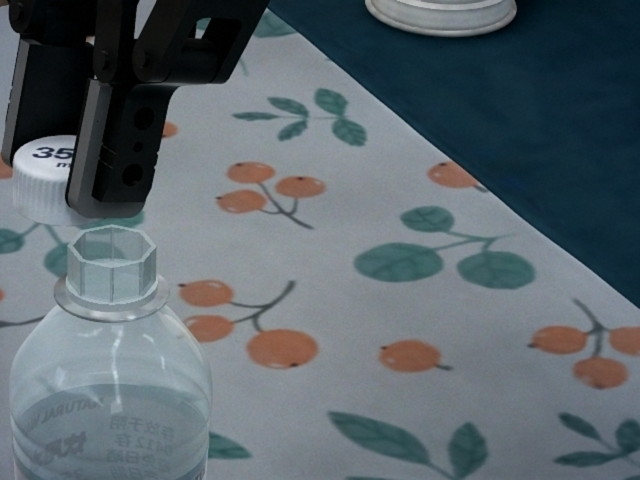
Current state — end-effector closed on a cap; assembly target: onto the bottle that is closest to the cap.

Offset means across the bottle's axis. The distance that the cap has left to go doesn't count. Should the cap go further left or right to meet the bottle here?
right
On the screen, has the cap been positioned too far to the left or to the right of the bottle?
It has been positioned too far to the left.
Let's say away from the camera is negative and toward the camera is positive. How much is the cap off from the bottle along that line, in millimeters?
-9.7 mm
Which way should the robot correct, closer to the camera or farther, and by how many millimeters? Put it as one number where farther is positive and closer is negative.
-9.7 mm
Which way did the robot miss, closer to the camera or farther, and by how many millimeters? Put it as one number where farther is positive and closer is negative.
+9.7 mm
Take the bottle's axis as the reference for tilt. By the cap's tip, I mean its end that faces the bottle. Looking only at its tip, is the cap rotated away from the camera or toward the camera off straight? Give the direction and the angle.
Toward the camera, 2°
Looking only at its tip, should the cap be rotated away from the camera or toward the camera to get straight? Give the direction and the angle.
Away from the camera, 2°
